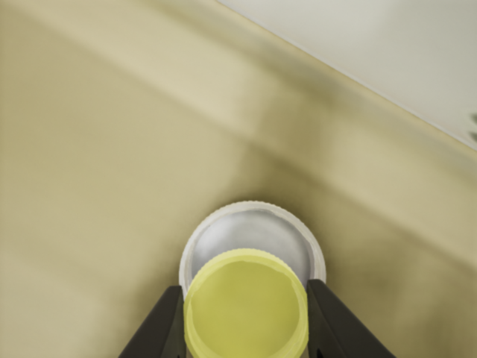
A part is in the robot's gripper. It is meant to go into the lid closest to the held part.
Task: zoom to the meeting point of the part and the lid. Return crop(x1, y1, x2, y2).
crop(160, 78, 440, 358)
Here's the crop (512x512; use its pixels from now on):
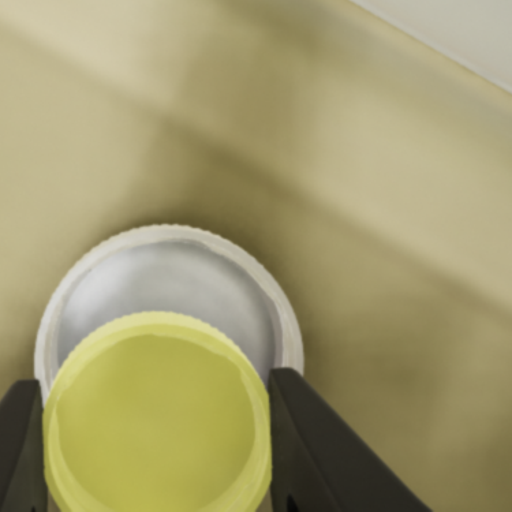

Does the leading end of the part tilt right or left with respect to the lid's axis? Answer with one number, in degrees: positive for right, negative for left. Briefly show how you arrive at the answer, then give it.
Leading end at (156, 417)
10 mm back along its center line: (158, 440)
If it were straight, that would be at (159, 441)
The difference has a component of 0.4 px left
At about 7.99 px/mm, that's 0.4 / 7.99 = 0.1 mm
Its back end leans asin(0.1 / 10) = 1° that way, so its leading end points right
Final answer: 1

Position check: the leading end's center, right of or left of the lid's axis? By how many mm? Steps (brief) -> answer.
Leading end at (156, 417), lid at (169, 364)
Gap along the axis ≈ 9.6 mm
Pushed straight in, it lands at (154, 397)
Its miss has a component of 15.2 px left
Scale that way ≈ 6.78 px/mm
Offset = 15.2 / 6.78 = 2.2 mm
Final answer: Left, 2.2 mm

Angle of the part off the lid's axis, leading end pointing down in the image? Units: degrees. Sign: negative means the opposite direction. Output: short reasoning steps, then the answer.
Leading end at (156, 417)
10 mm back along its center line: (158, 440)
If it were straight, that would be at (159, 441)
The difference has a component of 0.5 px up in the image
At about 7.9 px/mm, that's 0.5 / 7.9 = 0.1 mm
Its back end leans asin(0.1 / 10) = 1° that way, so its leading end points down in the image
Final answer: 1

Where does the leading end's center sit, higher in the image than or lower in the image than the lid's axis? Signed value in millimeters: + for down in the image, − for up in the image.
4.9

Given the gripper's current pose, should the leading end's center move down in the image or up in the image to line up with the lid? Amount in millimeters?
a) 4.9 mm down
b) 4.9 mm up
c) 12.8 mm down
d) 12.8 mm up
b
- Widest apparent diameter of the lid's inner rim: 256 px
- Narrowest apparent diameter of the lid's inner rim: 251 px
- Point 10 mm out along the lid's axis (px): (172, 381)
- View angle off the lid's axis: 14°
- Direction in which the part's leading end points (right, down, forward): [-0.01, -0.03, 1.00]
